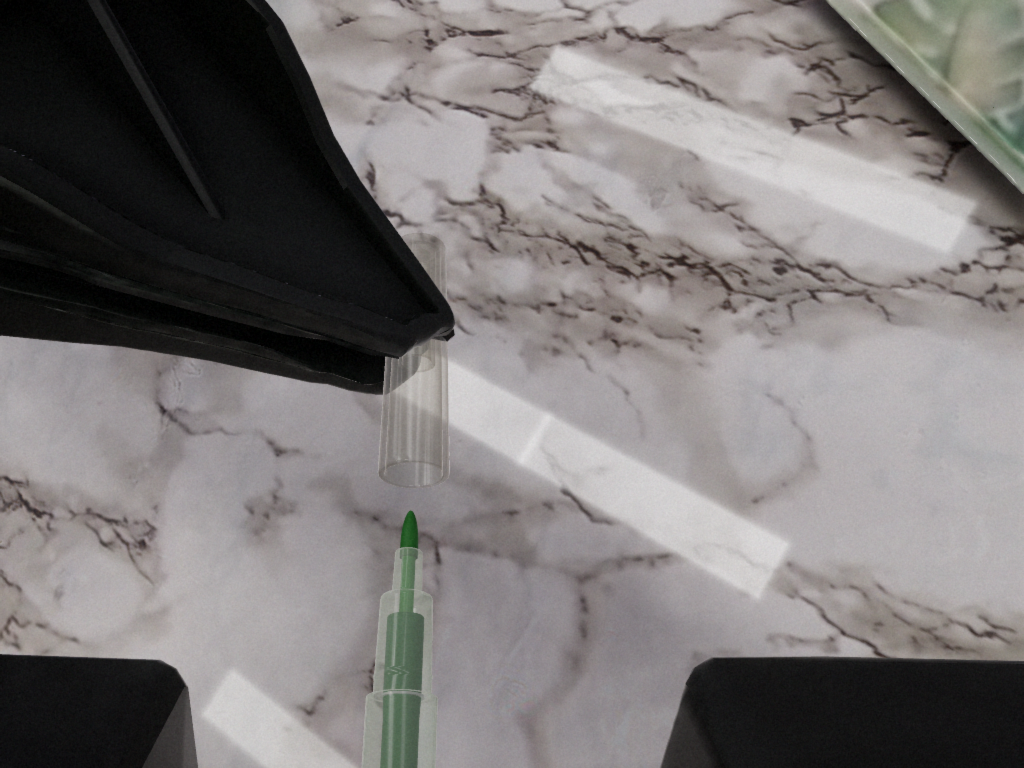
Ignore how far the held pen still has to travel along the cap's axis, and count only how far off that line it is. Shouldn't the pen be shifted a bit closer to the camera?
Yes
